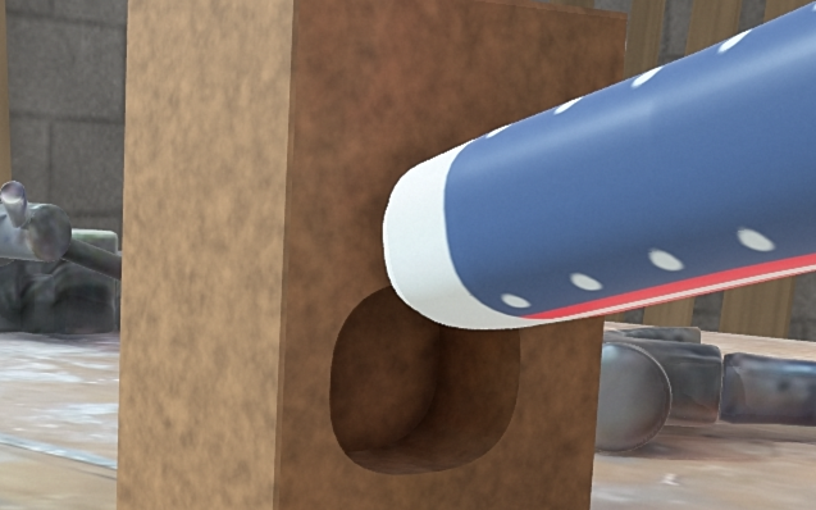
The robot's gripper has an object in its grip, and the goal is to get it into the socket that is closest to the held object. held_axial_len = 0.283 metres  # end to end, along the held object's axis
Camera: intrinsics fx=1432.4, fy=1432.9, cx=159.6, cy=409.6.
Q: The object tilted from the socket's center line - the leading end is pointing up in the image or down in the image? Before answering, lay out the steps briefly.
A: Leading end at (464, 249)
30 mm back along its center line: (629, 200)
If it were straight, that would be at (654, 264)
The difference has a component of 58.6 px up in the image
At about 9.12 px/mm, that's 58.6 / 9.12 = 6.4 mm
Its back end leans asin(6.4 / 30) = 12° that way, so its leading end points down in the image
=> down
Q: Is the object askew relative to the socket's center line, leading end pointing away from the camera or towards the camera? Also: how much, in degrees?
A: away, 9°
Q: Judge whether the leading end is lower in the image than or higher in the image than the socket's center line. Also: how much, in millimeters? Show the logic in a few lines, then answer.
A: Leading end at (464, 249), socket at (429, 377)
Gap along the axis ≈ 9.8 mm
Pushed straight in, it lands at (412, 245)
Its miss has a component of 128.4 px up in the image
Scale that way ≈ 7.35 px/mm
Offset = 128.4 / 7.35 = 17.5 mm
=> higher, 17.5 mm
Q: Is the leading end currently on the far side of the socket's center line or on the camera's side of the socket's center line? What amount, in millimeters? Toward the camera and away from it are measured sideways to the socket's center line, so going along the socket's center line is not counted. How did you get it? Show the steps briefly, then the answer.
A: Leading end at (464, 249), socket at (429, 377)
Gap along the axis ≈ 9.8 mm
Pushed straight in, it lands at (412, 245)
Its miss has a component of 35.7 px towards the camera
Scale that way ≈ 5.46 px/mm
Offset = 35.7 / 5.46 = 6.5 mm
=> camera's side, 6.5 mm
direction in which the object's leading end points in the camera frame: [-0.41, 0.08, 0.91]
